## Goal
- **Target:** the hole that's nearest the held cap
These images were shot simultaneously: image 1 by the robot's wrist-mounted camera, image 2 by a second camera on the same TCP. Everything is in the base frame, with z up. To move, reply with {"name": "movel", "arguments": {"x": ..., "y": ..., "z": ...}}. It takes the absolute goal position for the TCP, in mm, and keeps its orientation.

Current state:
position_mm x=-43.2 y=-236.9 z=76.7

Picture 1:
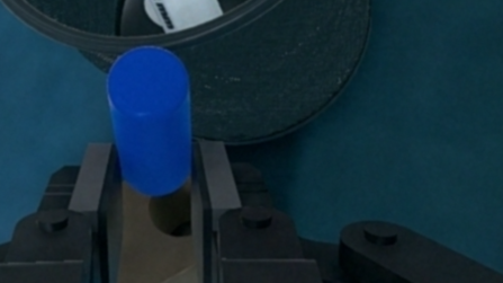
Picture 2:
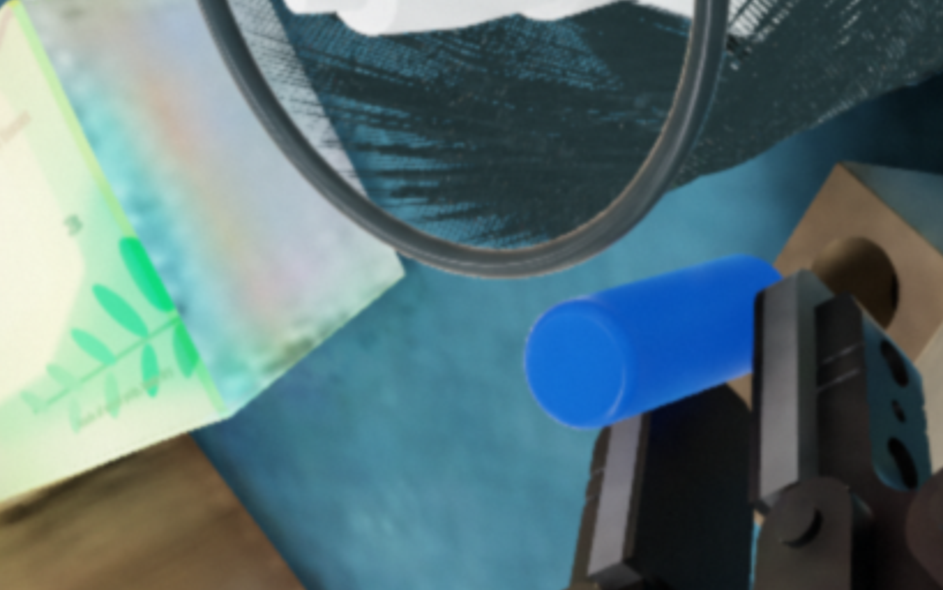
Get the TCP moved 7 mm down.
{"name": "movel", "arguments": {"x": -43.2, "y": -236.9, "z": 69.7}}
